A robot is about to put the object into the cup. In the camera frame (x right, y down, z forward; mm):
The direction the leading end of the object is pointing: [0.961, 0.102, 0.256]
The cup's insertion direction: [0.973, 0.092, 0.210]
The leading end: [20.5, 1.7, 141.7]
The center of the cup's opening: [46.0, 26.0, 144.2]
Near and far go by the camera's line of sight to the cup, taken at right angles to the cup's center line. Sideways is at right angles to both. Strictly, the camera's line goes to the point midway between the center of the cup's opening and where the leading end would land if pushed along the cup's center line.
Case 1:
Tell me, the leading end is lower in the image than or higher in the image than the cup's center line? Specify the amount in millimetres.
Higher, 22.0 mm
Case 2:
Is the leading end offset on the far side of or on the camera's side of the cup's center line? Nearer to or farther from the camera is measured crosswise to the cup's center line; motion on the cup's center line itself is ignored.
Far side
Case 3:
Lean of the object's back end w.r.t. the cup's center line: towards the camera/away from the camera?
Towards
